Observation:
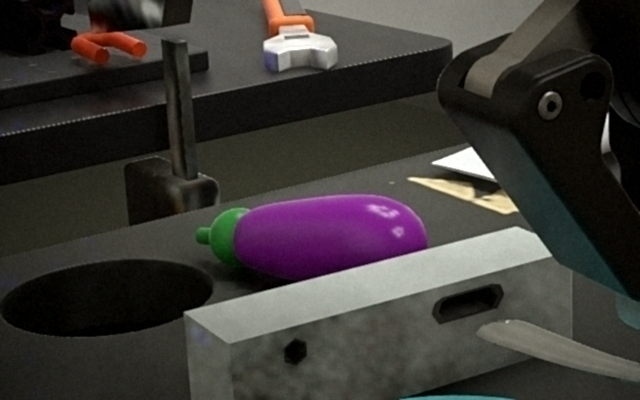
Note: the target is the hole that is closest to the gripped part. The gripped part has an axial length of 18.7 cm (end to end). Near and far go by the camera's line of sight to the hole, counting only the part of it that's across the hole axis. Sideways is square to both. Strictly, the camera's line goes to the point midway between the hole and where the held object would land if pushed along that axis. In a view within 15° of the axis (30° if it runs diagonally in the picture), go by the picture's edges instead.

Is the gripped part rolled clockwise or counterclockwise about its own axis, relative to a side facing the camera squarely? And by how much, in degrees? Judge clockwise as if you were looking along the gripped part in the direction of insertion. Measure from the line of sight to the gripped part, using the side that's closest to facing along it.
counterclockwise, 31 deg
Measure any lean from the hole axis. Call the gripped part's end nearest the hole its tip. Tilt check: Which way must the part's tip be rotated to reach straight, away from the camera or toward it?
The tip must be rotated 4° toward the camera.
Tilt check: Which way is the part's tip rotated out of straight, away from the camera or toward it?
The tip is rotated 4° away from the camera.
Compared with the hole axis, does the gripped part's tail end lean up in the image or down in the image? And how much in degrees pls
up, 4 deg
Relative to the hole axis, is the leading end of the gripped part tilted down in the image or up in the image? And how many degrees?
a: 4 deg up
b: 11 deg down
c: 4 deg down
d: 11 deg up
c
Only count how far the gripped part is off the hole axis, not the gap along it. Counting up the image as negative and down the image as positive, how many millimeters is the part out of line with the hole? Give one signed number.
+3 mm
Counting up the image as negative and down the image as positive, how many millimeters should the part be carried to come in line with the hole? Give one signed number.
-3 mm
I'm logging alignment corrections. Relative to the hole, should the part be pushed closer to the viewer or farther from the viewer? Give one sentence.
It should be pushed closer to the viewer.
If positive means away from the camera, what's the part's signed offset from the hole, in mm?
+2 mm
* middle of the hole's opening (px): x=468, y=303
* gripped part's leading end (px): x=491, y=325
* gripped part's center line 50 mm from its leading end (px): x=608, y=371
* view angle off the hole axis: 40 deg
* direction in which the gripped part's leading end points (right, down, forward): [-0.47, -0.15, 0.87]
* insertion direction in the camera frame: [-0.50, -0.23, 0.83]
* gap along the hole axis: 11 mm
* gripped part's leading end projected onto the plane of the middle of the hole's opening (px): x=468, y=314
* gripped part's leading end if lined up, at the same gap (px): x=490, y=314
